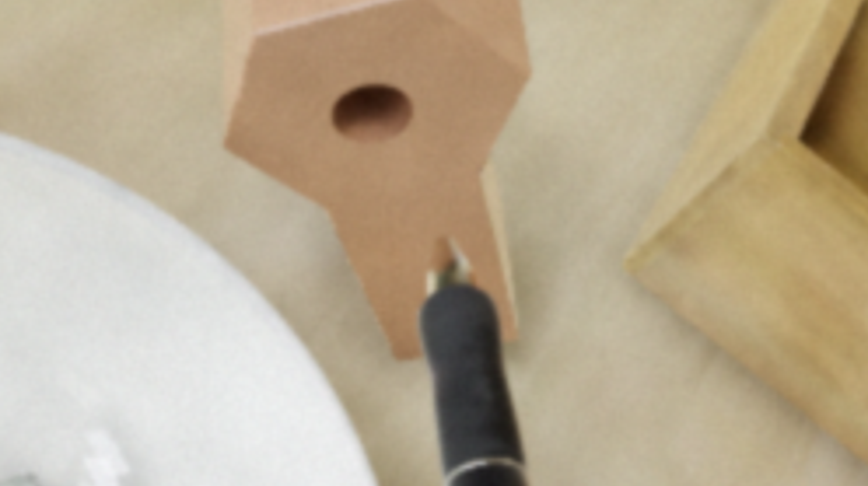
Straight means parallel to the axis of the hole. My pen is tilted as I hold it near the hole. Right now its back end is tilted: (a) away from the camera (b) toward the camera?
b
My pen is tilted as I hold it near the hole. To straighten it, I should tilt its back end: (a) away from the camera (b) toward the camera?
a
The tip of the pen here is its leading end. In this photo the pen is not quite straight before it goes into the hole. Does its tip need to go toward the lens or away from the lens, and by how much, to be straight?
Toward the lens, 7°
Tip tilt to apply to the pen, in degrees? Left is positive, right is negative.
-2°
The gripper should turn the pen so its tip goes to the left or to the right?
So the tip goes to the right.
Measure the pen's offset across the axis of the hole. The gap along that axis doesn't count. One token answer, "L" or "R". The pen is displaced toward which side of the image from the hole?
R
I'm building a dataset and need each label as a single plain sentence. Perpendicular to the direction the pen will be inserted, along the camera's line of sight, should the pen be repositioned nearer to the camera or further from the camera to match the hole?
It should be repositioned further from the camera.
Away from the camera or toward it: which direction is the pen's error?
Toward the camera.
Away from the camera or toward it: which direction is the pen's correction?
Away from the camera.
